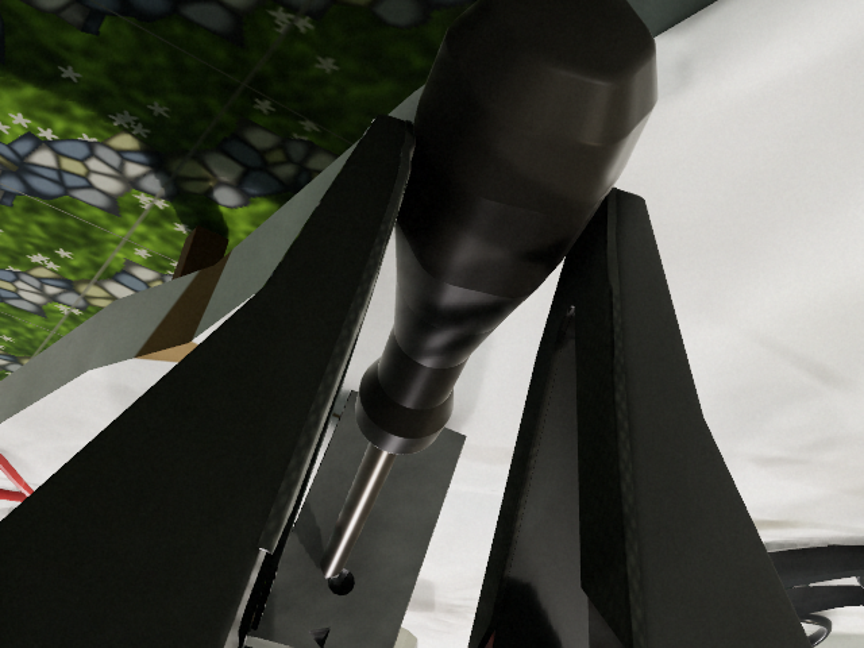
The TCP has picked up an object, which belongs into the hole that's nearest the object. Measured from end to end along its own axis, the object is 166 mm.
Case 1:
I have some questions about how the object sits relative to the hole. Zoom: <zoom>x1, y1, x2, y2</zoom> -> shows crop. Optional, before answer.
<zoom>240, 480, 380, 620</zoom>
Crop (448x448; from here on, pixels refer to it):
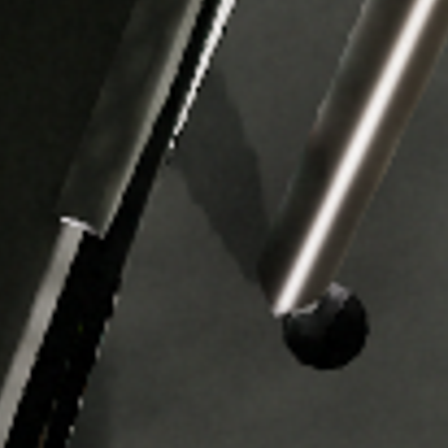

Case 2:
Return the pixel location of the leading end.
[281, 302]

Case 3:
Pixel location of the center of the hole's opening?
[325, 326]

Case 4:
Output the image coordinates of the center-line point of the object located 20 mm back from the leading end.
[324, 203]

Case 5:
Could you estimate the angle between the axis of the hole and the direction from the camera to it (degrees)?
12.1

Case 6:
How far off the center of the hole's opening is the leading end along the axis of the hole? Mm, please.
Can't tell exactly from nearly end-on: roughly 0 to 18 mm. A look from the side would settle it.

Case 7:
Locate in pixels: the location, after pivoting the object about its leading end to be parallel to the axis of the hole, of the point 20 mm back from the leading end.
[310, 246]

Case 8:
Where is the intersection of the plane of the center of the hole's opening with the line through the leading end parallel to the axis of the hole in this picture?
[278, 307]

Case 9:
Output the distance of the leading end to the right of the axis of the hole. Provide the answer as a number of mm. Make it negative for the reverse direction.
-3.6

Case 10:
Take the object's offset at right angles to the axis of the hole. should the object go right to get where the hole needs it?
yes

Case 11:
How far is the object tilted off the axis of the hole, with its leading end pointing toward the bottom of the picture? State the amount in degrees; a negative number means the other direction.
8.7

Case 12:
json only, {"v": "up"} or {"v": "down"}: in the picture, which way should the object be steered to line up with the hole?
{"v": "down"}
